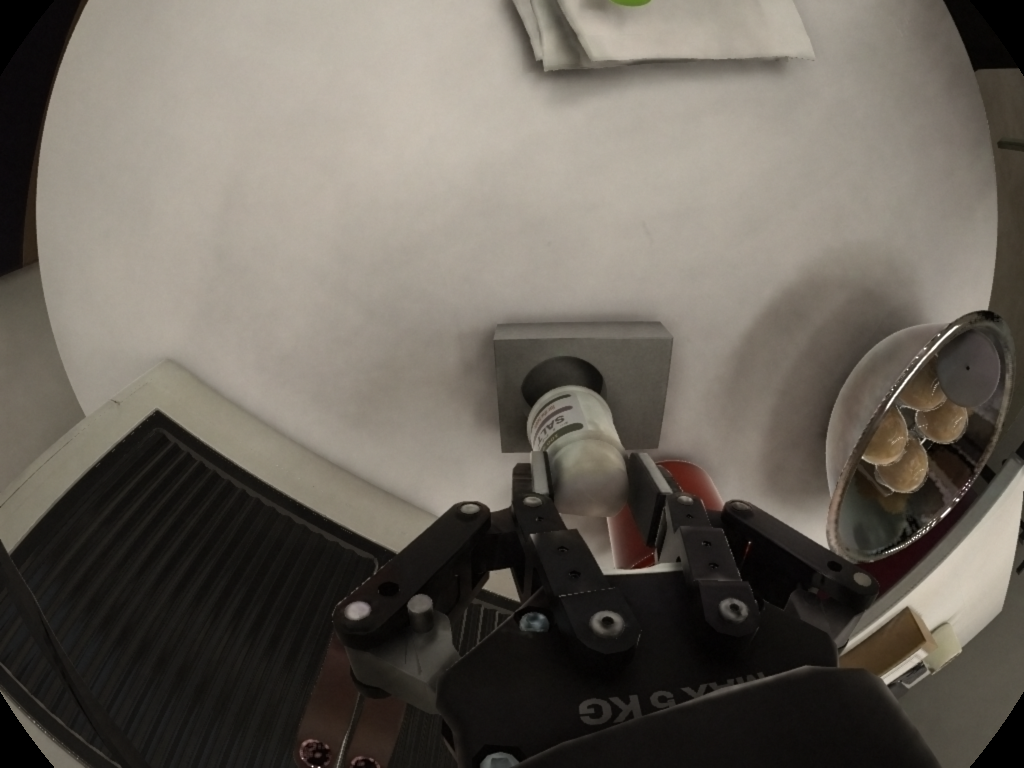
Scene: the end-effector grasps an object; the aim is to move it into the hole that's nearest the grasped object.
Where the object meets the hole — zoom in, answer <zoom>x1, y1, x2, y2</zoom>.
<zoom>380, 280, 660, 560</zoom>
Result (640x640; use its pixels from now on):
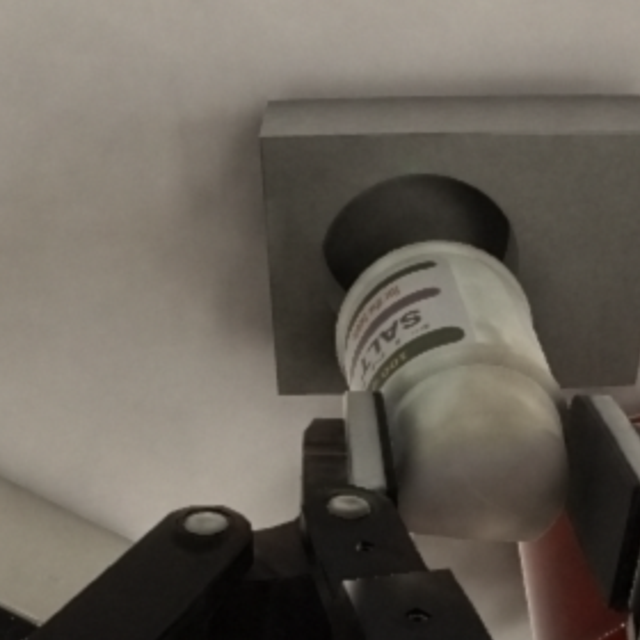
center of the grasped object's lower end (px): (433, 332)
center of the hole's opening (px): (419, 266)
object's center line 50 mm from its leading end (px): (473, 445)
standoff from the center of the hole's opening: 6 mm
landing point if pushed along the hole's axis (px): (431, 318)
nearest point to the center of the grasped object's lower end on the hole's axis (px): (421, 279)

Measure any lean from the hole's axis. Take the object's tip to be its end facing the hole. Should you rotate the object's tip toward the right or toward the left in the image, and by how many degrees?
Toward the right, 5°

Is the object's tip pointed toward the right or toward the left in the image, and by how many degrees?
Toward the left, 5°

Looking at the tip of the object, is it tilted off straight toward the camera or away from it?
Away

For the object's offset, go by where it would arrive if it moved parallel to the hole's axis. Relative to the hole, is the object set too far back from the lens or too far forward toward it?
Too far back from the lens, 14 mm.

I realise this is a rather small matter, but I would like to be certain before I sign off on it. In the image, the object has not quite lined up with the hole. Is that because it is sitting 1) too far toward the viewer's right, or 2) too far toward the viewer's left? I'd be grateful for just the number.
1

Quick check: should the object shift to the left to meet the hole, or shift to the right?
It should shift to the left.
